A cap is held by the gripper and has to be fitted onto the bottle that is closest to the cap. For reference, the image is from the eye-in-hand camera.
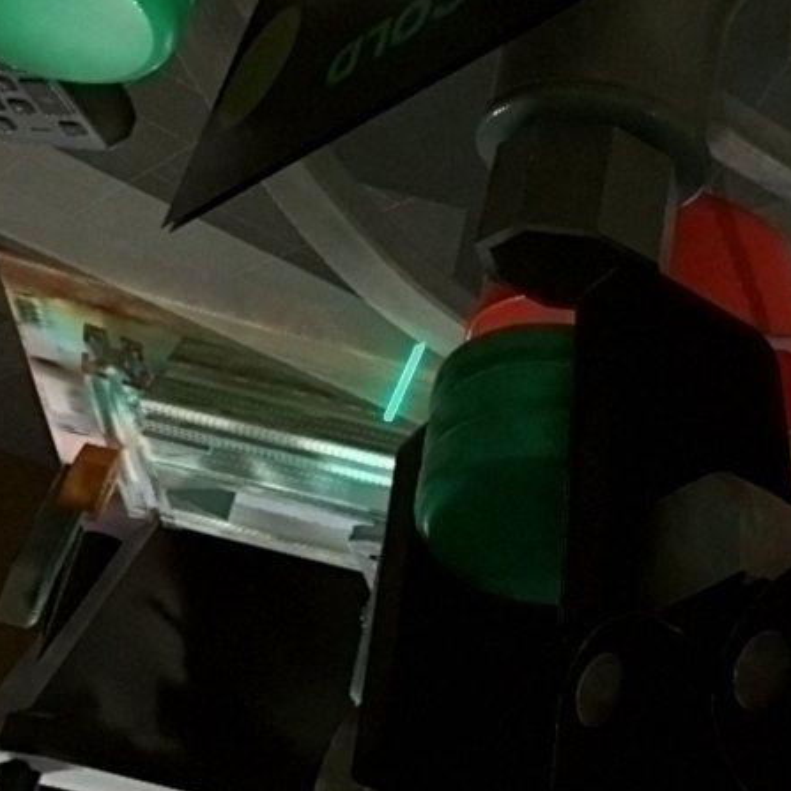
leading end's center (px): (555, 400)
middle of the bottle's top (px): (568, 271)
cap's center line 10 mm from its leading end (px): (548, 486)
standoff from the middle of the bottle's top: 10.0 mm
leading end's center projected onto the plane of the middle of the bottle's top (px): (570, 310)
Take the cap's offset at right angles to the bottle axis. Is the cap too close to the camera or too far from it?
Too far
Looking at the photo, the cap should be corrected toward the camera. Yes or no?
Yes
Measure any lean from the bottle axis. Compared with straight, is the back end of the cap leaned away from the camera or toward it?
Toward the camera
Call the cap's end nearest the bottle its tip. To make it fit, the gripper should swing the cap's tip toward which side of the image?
Right
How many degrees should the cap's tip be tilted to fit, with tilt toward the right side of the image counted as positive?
4.7°
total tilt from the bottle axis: 17.3 deg
